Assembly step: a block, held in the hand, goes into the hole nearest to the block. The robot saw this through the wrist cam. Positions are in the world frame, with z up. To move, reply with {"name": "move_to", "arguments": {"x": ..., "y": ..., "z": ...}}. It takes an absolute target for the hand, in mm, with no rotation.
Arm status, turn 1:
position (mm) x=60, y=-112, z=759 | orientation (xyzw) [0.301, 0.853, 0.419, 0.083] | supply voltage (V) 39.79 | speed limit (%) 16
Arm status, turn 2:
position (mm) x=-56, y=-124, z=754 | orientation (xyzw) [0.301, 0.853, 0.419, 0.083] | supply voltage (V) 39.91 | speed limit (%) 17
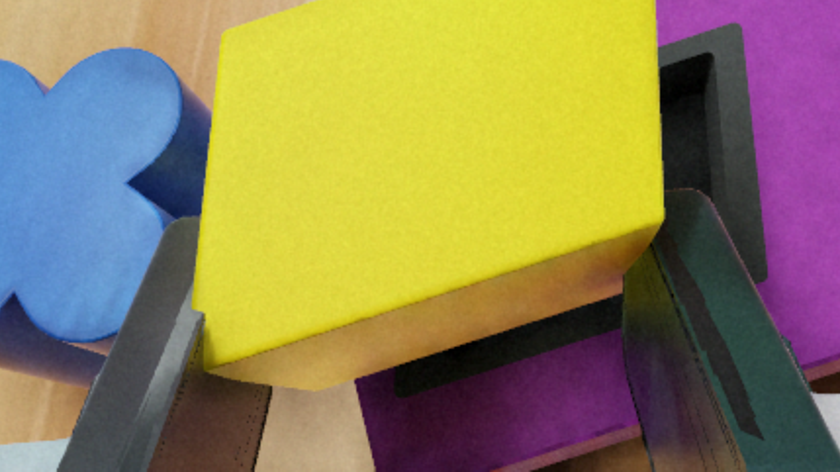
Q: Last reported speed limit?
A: 17%

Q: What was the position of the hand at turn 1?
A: x=60, y=-112, z=759

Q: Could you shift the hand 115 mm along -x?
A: {"name": "move_to", "arguments": {"x": -171, "y": -124, "z": 754}}
